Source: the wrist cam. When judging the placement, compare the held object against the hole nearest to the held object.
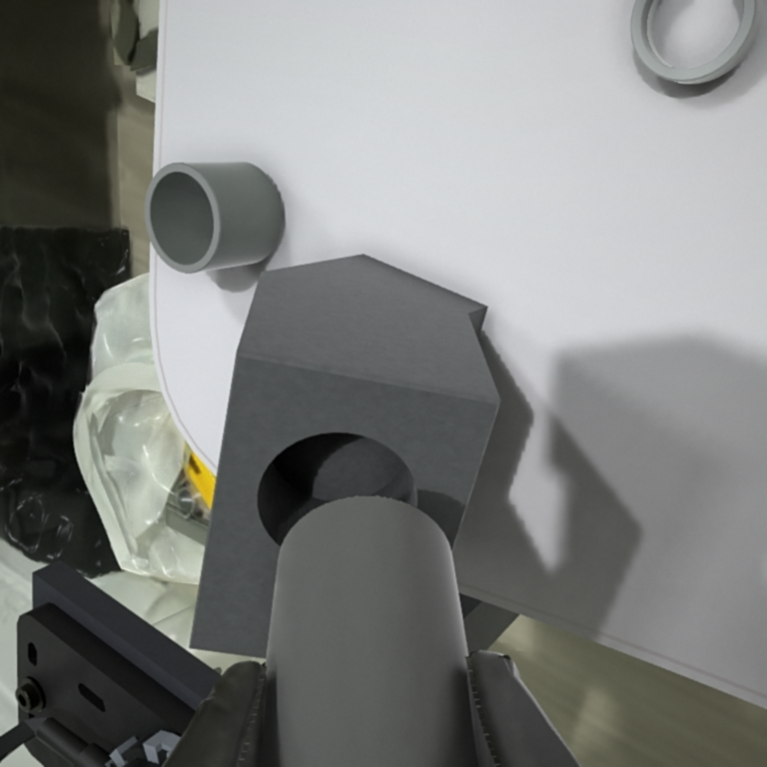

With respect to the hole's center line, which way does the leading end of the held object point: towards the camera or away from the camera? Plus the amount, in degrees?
towards, 2.7°
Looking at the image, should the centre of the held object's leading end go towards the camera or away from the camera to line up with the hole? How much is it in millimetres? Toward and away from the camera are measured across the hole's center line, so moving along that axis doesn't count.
away, 2.6 mm
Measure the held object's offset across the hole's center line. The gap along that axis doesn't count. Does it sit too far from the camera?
No.
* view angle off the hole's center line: 33.9°
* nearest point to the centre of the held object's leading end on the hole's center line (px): (336, 579)
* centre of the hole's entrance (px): (337, 502)
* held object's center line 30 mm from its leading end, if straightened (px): (370, 728)
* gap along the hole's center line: 20.6 mm
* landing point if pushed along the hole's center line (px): (363, 489)
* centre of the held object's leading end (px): (365, 564)
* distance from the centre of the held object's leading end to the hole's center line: 5.1 mm
